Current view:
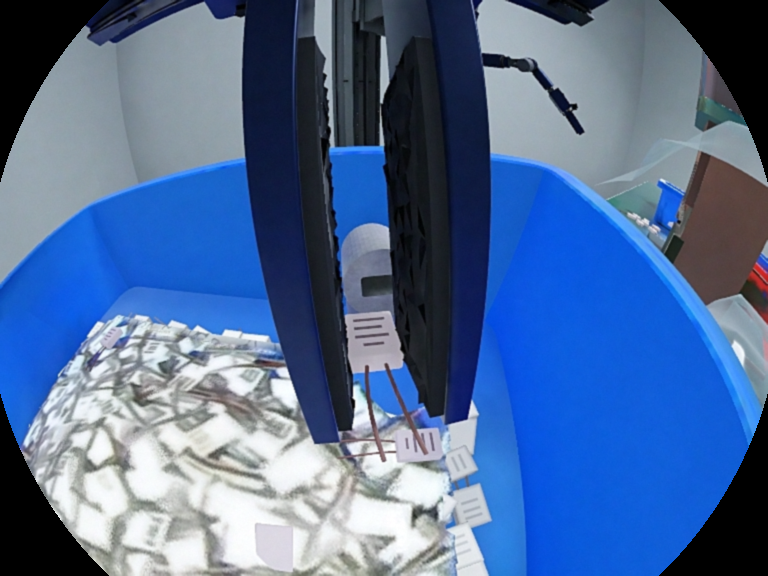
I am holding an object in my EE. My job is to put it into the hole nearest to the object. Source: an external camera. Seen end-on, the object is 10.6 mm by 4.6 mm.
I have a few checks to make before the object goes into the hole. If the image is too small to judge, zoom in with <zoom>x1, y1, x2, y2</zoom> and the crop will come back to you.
<zoom>190, 190, 490, 490</zoom>
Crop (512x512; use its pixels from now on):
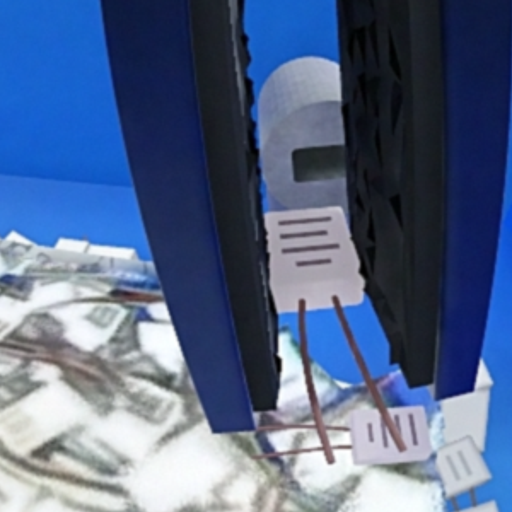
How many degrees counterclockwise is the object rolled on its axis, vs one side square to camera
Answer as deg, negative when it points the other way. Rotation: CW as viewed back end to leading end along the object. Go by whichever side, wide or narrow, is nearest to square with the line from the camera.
-7.2
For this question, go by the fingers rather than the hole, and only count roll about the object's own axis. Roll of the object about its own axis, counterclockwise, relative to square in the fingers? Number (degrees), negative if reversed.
-1.7
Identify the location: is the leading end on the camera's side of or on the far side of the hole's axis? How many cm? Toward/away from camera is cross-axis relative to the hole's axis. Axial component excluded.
Camera's side, 0.38 cm
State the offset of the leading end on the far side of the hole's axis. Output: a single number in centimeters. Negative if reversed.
-0.38
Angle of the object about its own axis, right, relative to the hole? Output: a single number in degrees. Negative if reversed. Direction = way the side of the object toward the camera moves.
1.4
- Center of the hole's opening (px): (328, 162)
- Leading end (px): (302, 221)
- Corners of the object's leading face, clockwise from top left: (262, 210), (341, 203), (341, 231), (265, 238)
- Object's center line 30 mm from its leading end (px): (343, 416)
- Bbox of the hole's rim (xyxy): [291, 142, 363, 183]
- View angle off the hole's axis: 28.8 degrees
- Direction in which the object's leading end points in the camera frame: [-0.16, -0.48, 0.86]
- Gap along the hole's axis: 2.10 cm
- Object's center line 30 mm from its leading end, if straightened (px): (342, 413)
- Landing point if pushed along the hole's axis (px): (289, 153)
